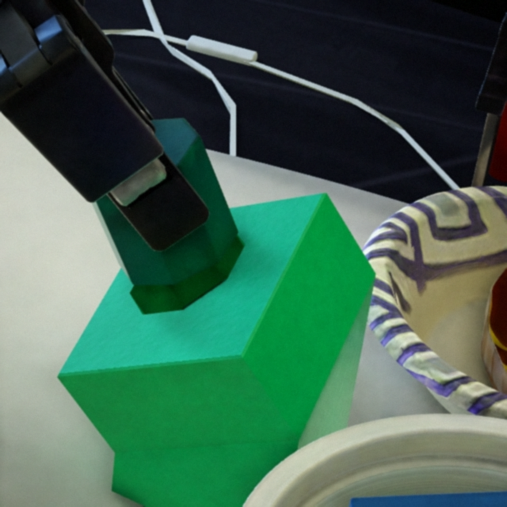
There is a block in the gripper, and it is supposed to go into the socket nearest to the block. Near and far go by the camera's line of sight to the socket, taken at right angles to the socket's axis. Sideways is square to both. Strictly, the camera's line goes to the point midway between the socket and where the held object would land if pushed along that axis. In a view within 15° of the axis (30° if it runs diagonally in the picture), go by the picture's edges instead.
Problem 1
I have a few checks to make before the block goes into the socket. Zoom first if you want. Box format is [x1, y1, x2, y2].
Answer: [130, 170, 330, 370]
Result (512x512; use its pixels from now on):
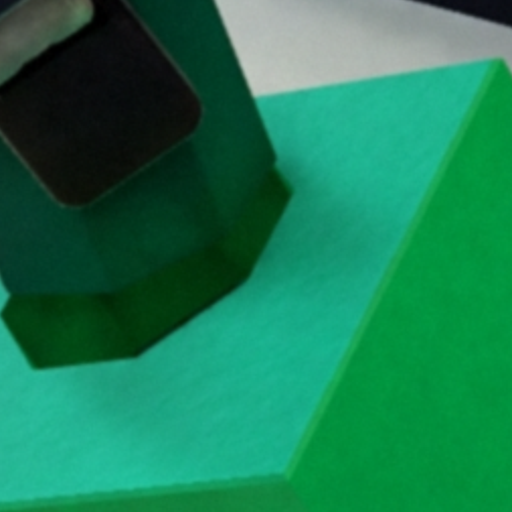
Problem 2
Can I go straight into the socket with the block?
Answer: Not yet. Tilt the block's back end 10° left, pivoting on its leading end. Shift the block 1.5 mm left and 3.4 mm toward the camera. Then push it straight in.
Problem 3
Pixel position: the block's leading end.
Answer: [124, 202]
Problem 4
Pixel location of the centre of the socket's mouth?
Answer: [145, 253]
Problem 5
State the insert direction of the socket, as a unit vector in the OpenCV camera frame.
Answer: [0.47, 0.72, 0.51]
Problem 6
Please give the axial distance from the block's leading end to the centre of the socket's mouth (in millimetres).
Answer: 6.1
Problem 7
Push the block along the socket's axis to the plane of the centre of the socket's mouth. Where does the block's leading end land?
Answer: [147, 235]
